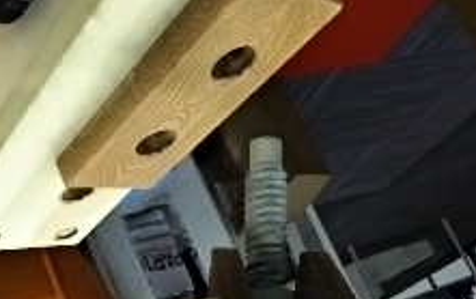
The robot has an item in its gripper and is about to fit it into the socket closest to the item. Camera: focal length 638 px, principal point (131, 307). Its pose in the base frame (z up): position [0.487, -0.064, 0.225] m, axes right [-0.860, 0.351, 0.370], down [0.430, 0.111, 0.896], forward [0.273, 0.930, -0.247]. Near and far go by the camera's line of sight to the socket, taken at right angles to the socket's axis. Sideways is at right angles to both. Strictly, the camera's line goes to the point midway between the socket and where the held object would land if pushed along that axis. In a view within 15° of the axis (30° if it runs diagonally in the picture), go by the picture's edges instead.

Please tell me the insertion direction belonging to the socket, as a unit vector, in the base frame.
[0.00, 0.00, -1.00]

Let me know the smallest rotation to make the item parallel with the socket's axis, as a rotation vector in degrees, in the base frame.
[-4, -24, 0]

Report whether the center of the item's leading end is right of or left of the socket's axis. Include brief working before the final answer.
Leading end at (265, 142), socket at (233, 64)
Gap along the axis ≈ 25.1 mm
Pushed straight in, it lands at (227, 67)
Its miss has a component of 6.9 px left
Scale that way ≈ 3.76 px/mm
Offset = 6.9 / 3.76 = 1.8 mm
Answer: left

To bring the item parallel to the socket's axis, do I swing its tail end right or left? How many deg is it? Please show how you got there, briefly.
Leading end at (265, 142)
30 mm back along its center line: (266, 249)
If it were straight, that would be at (314, 238)
The difference has a component of 47.8 px left
At about 3.97 px/mm, that's 47.8 / 3.97 = 12.0 mm
Its tail end leans asin(12.0 / 30) = 24° that way, so its leading end points right
Answer: right, 24°
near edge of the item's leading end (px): (262, 135)
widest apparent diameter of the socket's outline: 49 px
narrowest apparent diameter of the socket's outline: 24 px
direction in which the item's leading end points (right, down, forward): [0.03, -0.98, 0.18]
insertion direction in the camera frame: [-0.37, -0.90, 0.25]
